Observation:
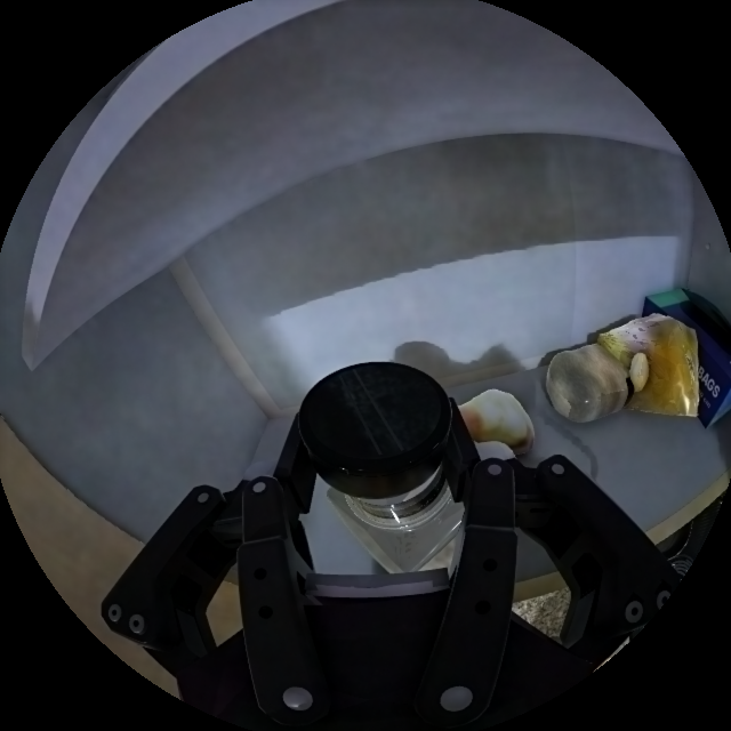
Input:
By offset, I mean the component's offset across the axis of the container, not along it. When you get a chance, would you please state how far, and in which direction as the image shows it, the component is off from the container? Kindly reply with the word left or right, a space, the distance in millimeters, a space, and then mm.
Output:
left 1.0 mm
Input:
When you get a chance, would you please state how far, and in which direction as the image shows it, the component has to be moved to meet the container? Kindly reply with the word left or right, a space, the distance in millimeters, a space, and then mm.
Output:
right 1.0 mm
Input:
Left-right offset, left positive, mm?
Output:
1.0 mm
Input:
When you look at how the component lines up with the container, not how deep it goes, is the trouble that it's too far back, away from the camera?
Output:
Yes
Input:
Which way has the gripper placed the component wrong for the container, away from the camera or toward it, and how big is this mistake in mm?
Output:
Away from the camera, 1.1 mm.
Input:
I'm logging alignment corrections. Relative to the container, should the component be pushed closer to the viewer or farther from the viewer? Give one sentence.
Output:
It should be pushed closer to the viewer.
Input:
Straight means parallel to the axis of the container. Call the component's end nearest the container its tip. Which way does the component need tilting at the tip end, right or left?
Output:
Right
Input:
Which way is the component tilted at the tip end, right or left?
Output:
Left
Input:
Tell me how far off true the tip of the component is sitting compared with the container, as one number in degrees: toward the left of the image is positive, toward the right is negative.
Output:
13.7°
